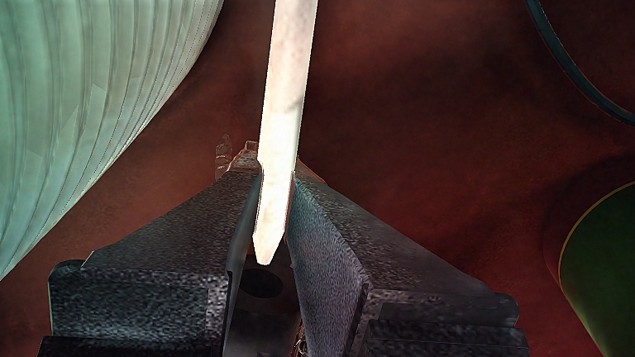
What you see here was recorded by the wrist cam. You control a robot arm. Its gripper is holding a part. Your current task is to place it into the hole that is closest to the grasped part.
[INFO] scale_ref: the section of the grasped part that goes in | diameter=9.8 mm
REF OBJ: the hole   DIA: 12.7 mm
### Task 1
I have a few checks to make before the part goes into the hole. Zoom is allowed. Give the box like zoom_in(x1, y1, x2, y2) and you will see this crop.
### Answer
zoom_in(170, 160, 360, 350)
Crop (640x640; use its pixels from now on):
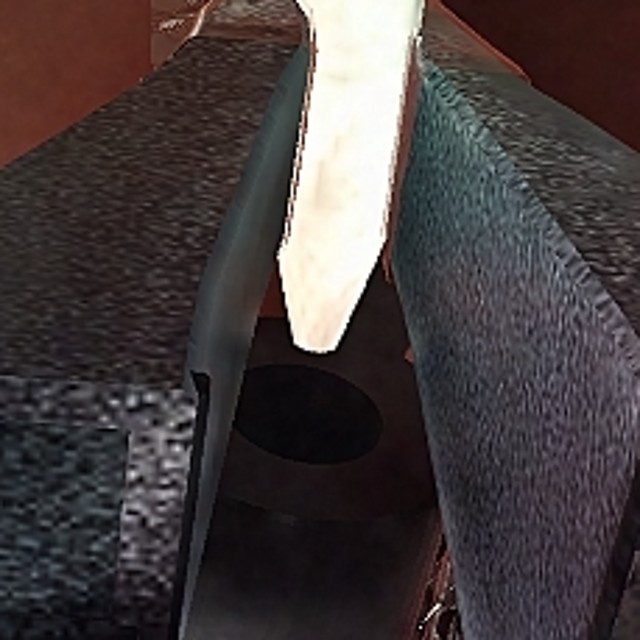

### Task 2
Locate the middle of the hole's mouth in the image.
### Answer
[304, 412]

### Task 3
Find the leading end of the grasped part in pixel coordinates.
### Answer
[315, 341]

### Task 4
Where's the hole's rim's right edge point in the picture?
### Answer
[382, 432]

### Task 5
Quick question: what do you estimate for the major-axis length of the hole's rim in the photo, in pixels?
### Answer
162 px

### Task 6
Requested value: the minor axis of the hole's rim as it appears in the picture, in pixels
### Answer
95 px

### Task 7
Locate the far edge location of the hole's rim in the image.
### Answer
[315, 367]

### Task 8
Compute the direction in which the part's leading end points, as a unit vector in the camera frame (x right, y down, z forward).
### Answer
[-0.14, 0.93, 0.34]

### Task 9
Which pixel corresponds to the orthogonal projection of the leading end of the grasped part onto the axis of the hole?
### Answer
[312, 378]

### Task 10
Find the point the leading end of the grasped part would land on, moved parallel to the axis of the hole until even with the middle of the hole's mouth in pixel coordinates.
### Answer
[306, 374]

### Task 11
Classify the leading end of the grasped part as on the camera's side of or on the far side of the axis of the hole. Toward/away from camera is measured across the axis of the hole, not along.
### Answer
Far side

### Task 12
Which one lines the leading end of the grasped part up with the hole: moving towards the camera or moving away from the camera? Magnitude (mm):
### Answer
Towards, 5 mm

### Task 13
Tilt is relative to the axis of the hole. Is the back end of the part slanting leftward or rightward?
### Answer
It slants leftward.

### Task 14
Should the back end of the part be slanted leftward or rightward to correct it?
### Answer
It should be slanted rightward.

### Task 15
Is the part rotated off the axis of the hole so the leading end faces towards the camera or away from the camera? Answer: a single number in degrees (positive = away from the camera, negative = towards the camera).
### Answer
-7

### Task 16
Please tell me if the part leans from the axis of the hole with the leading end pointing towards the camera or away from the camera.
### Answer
Towards

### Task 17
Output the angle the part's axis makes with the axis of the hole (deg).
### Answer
9°
